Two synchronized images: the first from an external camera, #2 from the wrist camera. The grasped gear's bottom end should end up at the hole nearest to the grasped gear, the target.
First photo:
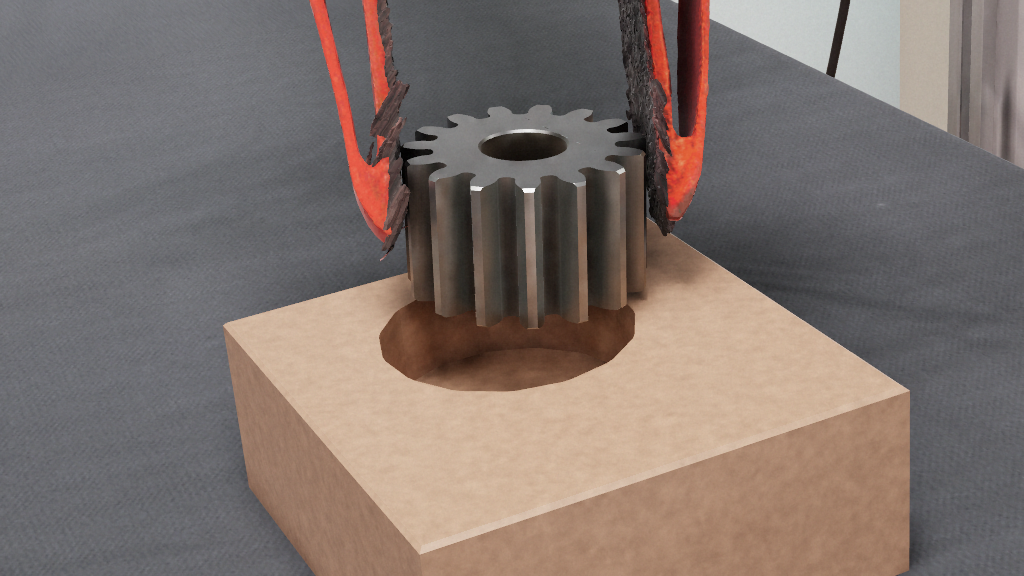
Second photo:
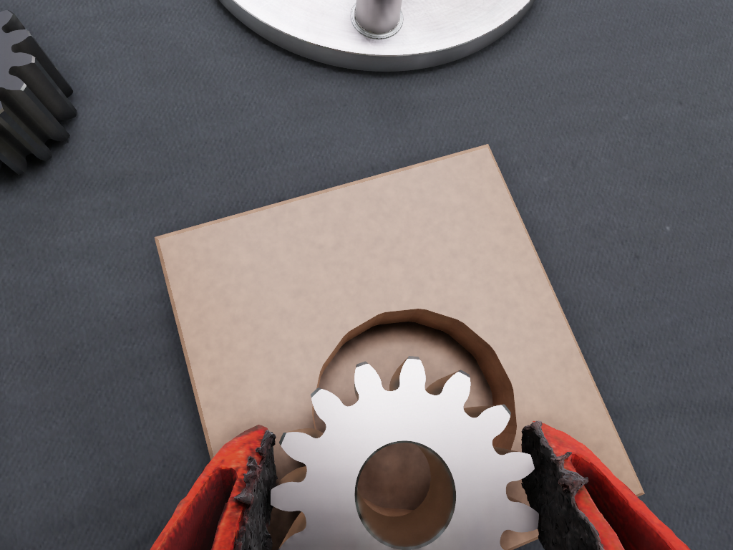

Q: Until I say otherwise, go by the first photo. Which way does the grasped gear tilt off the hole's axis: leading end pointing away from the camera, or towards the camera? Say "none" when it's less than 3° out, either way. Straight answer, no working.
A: none

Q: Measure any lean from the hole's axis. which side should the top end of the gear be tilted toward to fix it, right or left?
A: left

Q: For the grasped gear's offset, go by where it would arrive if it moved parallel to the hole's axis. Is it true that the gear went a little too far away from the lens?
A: Yes

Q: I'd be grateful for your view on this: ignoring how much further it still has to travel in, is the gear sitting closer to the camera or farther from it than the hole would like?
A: farther

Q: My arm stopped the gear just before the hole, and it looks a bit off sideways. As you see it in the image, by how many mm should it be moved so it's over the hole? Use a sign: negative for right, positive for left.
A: +4.4 mm

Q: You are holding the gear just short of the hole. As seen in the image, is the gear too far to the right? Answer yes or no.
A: Yes
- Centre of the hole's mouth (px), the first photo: (507, 329)
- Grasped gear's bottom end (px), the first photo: (527, 278)
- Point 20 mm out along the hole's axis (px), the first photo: (497, 223)
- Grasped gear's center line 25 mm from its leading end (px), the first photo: (523, 146)
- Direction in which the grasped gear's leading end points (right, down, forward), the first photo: [0.03, 0.91, 0.41]
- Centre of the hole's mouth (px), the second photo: (416, 409)
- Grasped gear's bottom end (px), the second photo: (393, 475)
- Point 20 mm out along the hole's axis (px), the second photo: (435, 406)
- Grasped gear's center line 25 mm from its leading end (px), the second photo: (405, 493)
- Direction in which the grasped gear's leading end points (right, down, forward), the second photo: [-0.02, 0.26, 0.96]
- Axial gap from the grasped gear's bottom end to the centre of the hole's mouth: 2.9 mm
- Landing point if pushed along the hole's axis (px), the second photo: (391, 474)
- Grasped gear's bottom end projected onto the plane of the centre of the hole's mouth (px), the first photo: (529, 293)
